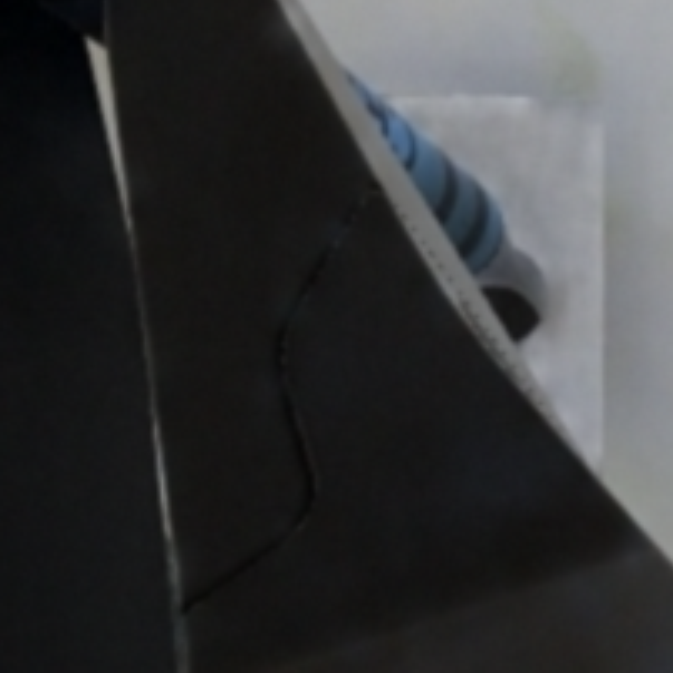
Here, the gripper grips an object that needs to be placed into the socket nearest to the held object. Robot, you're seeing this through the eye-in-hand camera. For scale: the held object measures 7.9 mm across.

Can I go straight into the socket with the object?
Not yet. Tilt the object's back end 18° to the right, pivoting on its leading end. Then push it straight in.
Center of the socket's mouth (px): [494, 294]
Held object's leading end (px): [499, 265]
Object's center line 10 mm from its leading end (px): [460, 234]
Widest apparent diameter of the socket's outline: 107 px
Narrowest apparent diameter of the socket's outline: 103 px
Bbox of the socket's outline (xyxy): [440, 243, 547, 346]
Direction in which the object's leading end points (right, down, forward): [0.36, 0.32, 0.88]

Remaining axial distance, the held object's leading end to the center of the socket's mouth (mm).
Hard to tell from nearly end-on: about 2 to 23 mm. A look from the side would help.
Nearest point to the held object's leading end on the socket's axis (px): [495, 262]
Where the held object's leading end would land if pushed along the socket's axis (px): [497, 296]
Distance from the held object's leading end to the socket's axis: 0.4 mm
